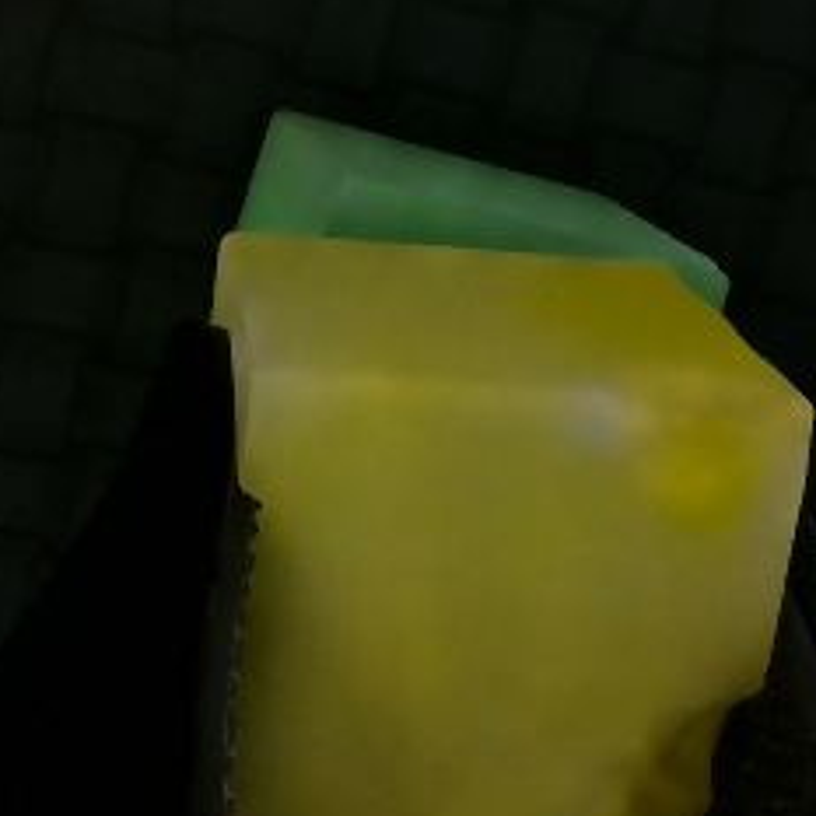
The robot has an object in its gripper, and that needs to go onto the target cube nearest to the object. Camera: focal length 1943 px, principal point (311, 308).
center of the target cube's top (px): (481, 420)
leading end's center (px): (423, 446)
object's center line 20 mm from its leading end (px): (462, 546)
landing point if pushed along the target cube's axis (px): (412, 430)
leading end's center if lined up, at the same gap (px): (493, 436)
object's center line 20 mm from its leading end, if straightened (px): (483, 539)
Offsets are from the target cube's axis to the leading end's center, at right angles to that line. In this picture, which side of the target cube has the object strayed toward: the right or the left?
It has strayed toward the left.
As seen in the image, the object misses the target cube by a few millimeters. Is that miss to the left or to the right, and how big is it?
To the left, 5.7 mm
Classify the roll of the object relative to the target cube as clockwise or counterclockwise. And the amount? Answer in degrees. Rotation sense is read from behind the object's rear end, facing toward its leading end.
12 deg counterclockwise
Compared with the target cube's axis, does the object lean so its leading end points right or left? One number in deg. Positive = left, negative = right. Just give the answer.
-4
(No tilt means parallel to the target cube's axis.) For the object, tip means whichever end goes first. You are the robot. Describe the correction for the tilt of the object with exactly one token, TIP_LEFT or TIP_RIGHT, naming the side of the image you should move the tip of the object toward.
TIP_LEFT
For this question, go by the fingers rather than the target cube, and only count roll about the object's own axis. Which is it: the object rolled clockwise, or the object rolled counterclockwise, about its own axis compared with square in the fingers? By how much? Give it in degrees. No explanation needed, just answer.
11 deg counterclockwise
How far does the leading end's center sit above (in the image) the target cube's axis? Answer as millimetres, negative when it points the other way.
-0.6
